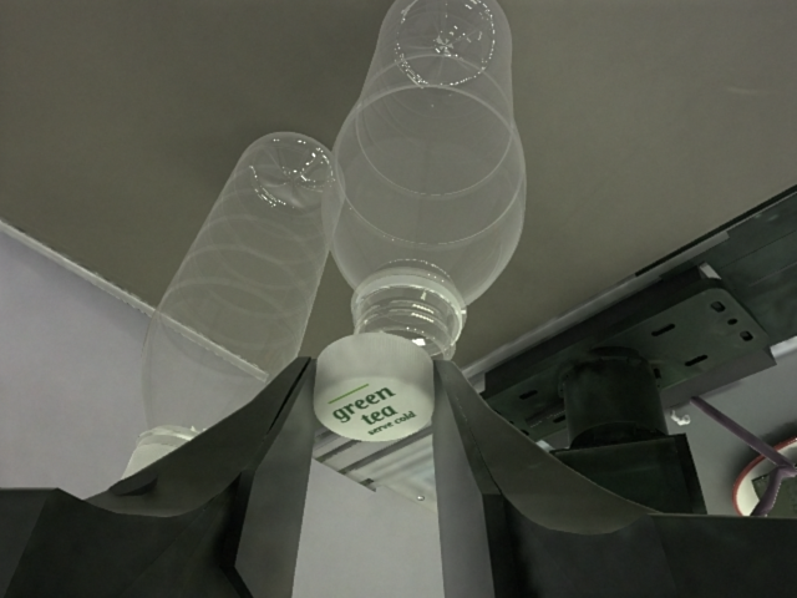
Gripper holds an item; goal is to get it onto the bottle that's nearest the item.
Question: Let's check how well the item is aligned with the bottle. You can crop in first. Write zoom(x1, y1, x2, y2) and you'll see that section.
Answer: zoom(240, 220, 510, 490)
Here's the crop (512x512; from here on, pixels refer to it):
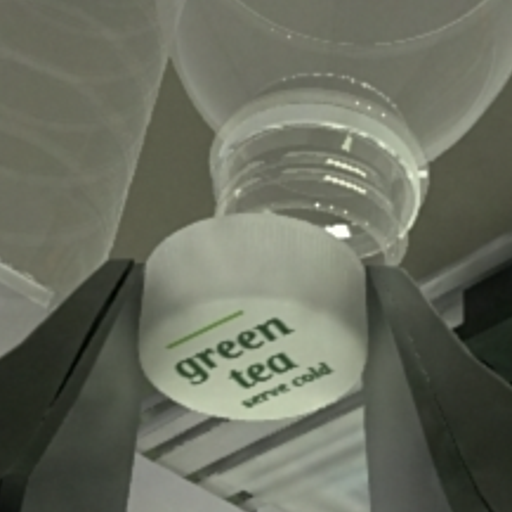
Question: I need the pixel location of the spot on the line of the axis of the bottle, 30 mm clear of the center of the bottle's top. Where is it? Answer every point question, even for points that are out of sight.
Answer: [278, 461]
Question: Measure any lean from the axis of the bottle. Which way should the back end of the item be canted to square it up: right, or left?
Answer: It should be canted left.
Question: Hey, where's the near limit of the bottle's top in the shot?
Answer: [317, 202]
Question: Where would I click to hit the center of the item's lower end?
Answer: [255, 285]
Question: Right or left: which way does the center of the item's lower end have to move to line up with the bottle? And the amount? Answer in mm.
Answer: 6 mm right
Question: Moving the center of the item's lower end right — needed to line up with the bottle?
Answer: yes
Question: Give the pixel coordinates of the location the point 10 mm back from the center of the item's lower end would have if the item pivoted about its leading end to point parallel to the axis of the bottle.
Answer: [244, 346]
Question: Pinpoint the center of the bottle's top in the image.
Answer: [306, 263]
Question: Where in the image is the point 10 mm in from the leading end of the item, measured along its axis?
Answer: [253, 347]
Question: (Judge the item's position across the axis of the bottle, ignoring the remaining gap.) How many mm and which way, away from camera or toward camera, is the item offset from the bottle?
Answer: 3 mm away from the camera.
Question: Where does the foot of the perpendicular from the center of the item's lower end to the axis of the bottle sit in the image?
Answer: [303, 281]
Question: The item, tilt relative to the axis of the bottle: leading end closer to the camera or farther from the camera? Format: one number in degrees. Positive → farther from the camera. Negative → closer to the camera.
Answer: 0
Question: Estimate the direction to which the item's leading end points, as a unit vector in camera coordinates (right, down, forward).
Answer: [0.00, -0.72, 0.70]
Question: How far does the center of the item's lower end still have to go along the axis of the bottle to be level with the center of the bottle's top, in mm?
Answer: 3 mm
